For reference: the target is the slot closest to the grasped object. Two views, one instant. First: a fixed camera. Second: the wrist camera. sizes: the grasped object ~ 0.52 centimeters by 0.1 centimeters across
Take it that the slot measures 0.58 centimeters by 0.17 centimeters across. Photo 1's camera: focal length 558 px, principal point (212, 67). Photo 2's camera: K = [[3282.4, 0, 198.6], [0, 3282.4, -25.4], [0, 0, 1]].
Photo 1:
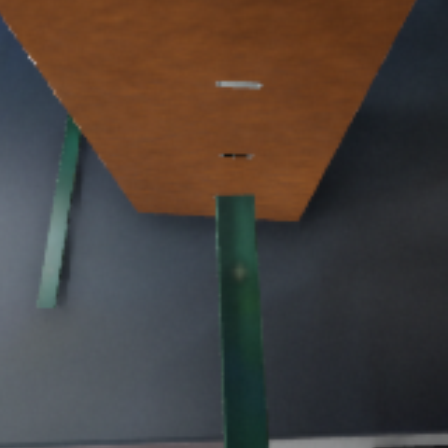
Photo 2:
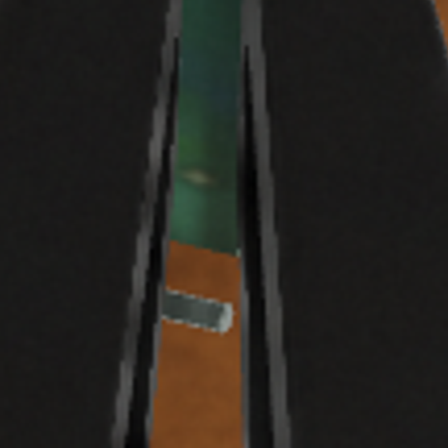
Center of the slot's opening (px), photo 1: (239, 84)
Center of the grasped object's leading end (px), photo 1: (234, 195)
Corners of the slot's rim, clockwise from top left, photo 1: (218, 81), (259, 83), (259, 88), (219, 86)
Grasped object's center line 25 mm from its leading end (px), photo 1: (245, 413)
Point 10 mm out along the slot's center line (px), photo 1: (236, 151)
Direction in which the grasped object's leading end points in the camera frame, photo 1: [-0.04, -0.94, 0.34]
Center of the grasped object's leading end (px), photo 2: (199, 239)
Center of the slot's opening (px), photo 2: (180, 307)
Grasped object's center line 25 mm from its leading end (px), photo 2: (207, 42)
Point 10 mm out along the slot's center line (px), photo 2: (193, 265)
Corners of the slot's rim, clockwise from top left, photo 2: (138, 284), (229, 305), (223, 331), (132, 309)
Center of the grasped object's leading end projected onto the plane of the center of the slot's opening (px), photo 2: (178, 309)
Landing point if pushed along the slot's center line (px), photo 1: (239, 84)
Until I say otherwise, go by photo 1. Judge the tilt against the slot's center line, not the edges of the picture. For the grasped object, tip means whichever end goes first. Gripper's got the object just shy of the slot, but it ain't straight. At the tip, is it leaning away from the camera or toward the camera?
Toward
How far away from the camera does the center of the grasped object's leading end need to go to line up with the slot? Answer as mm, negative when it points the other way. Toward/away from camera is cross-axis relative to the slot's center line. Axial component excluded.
0.1
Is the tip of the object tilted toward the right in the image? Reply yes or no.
no
